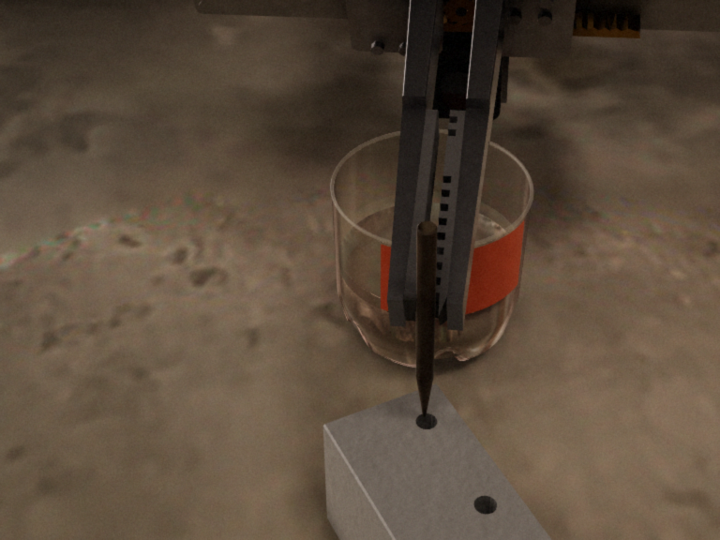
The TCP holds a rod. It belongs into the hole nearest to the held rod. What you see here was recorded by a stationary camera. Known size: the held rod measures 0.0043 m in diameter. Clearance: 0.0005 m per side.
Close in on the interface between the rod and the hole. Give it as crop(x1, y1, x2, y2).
crop(360, 300, 500, 440)
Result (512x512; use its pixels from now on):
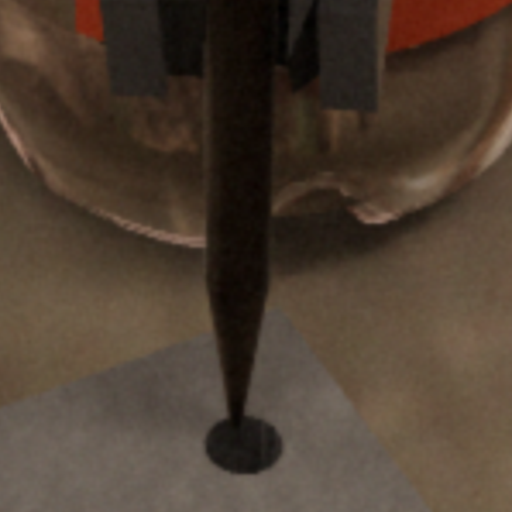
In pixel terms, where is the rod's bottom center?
[235, 424]
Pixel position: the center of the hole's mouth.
[243, 444]
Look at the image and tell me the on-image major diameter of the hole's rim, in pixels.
78 px
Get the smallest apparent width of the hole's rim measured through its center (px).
58 px
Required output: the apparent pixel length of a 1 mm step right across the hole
14.7
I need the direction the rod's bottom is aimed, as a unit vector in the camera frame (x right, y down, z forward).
[0.03, 0.70, 0.71]
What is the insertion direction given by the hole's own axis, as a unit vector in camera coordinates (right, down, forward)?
[0.01, 0.76, 0.65]
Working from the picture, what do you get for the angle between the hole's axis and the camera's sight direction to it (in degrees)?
42 degrees
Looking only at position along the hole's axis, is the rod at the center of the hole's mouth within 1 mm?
Yes
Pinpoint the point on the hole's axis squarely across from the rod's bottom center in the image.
[243, 442]
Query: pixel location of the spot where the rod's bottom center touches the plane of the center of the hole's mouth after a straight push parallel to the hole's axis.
[235, 426]
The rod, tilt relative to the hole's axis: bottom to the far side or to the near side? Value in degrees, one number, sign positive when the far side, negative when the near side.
5
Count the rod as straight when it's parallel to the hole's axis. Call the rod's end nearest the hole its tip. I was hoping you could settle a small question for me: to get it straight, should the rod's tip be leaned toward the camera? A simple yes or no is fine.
Yes
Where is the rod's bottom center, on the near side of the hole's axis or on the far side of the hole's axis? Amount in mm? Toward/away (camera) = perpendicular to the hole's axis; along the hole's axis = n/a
Far side, 1.6 mm
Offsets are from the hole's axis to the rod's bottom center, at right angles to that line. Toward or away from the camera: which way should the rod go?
Toward the camera
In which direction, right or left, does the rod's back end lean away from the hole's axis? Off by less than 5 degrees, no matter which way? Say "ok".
ok
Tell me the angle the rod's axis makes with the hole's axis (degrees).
5 degrees
